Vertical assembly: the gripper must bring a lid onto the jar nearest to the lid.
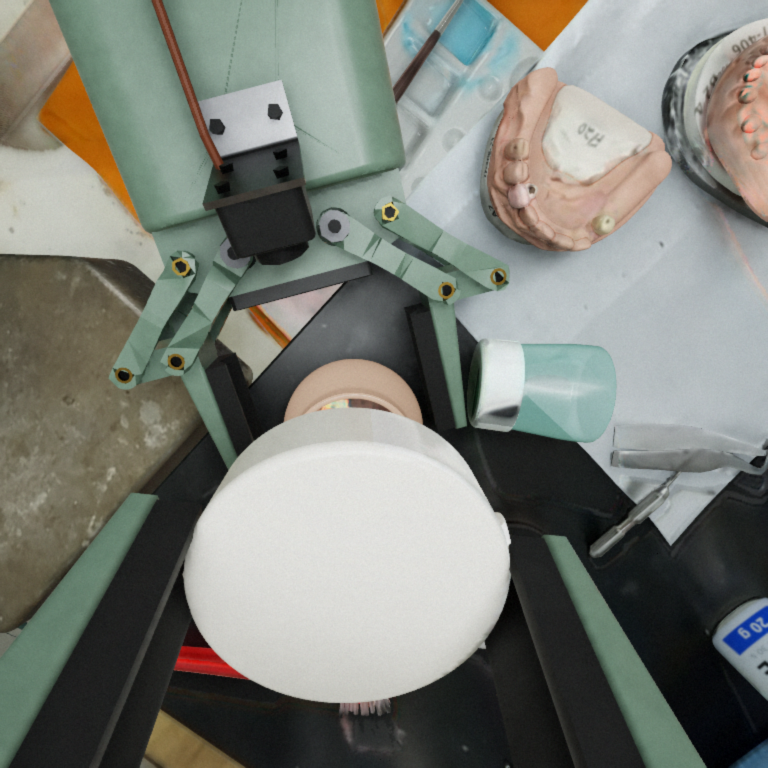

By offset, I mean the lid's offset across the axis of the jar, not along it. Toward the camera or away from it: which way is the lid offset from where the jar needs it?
Toward
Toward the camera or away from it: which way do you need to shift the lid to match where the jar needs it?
Away
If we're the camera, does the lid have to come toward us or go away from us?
away from us
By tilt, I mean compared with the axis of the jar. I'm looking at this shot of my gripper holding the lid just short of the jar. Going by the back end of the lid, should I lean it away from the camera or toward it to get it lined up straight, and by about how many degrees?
Toward the camera, 9°
